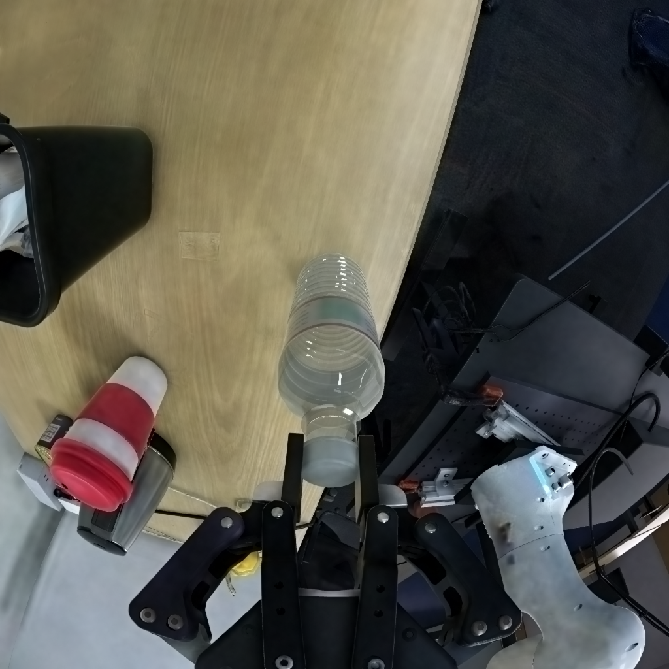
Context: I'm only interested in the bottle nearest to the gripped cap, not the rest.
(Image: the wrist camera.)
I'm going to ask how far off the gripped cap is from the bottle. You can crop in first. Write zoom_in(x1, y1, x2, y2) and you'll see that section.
zoom_in(270, 390, 380, 500)
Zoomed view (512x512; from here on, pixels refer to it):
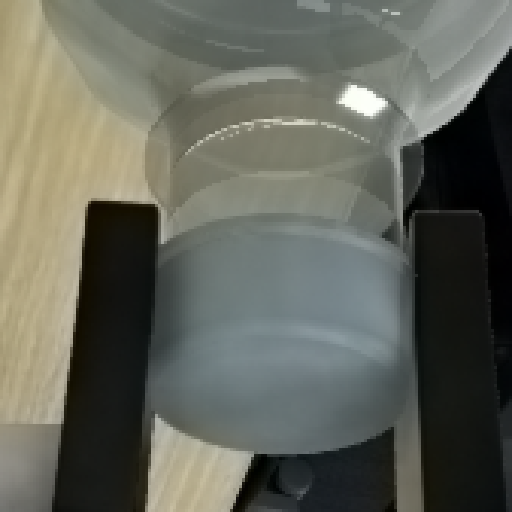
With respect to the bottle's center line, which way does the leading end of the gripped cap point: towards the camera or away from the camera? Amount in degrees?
towards, 4°
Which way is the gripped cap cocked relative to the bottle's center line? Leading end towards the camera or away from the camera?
towards
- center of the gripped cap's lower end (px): (280, 294)
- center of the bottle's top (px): (284, 196)
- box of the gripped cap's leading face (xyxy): [136, 212, 424, 364]
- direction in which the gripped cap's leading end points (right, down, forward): [0.01, -0.61, 0.79]
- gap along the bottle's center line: 13 mm
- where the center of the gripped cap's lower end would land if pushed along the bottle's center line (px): (280, 194)
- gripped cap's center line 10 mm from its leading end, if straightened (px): (279, 375)
